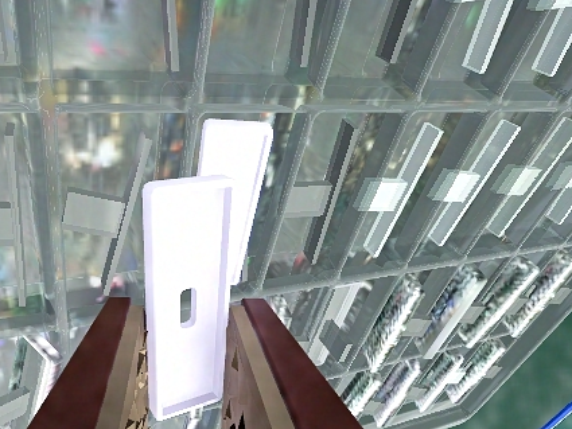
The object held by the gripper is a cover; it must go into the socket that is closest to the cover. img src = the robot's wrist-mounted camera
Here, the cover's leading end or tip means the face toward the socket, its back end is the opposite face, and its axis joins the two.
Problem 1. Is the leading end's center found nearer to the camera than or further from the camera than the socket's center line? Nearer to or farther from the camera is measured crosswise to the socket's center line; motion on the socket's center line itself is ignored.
Nearer

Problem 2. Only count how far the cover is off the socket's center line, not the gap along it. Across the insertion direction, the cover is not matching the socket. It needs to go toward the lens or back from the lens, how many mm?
Back from the lens, 0.9 mm.

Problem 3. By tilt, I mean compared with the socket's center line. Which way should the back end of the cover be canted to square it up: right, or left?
It should be canted left.

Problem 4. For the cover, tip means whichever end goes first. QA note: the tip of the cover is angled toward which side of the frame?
Left

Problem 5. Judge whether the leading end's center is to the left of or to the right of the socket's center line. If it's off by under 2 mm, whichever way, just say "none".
Right

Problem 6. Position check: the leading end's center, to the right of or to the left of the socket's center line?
Right

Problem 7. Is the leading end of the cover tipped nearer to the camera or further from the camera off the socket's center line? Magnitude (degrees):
Further, 10 degrees

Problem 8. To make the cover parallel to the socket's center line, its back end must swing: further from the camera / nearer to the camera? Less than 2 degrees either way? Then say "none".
Further

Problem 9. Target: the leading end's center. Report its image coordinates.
[183, 303]

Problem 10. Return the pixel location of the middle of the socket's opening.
[121, 230]

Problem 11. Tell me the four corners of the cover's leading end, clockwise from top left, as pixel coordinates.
[140, 181], [226, 172], [213, 389], [148, 410]

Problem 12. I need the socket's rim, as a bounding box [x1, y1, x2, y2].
[54, 112, 190, 321]

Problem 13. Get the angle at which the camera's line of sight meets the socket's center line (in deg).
36 degrees

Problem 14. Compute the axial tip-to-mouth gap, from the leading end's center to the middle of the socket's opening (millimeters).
24.1 mm

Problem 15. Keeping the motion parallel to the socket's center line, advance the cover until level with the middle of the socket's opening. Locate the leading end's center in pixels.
[135, 217]
